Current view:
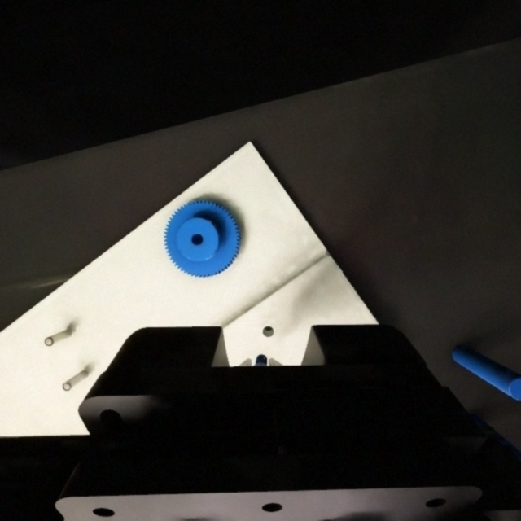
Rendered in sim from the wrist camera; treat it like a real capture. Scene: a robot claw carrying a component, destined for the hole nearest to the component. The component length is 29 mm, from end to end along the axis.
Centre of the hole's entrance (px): (268, 331)
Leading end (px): (261, 359)
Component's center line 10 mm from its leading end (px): (261, 365)
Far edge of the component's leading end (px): (261, 365)
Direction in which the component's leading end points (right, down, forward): [0.04, 0.02, 1.00]
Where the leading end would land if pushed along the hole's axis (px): (262, 347)
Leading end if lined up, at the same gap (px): (267, 341)
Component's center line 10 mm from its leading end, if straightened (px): (261, 366)
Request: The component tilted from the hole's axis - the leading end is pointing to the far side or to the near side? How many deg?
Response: Far side, 5°
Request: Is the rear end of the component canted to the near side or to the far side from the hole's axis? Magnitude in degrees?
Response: Near side, 5°
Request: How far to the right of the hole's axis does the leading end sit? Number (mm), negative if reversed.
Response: -4
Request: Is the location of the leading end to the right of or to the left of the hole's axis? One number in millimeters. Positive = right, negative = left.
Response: -4
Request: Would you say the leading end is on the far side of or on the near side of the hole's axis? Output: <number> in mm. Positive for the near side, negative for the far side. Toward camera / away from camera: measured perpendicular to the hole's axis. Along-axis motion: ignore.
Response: -14
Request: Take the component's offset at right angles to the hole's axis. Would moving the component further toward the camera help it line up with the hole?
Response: Yes
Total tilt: 5°
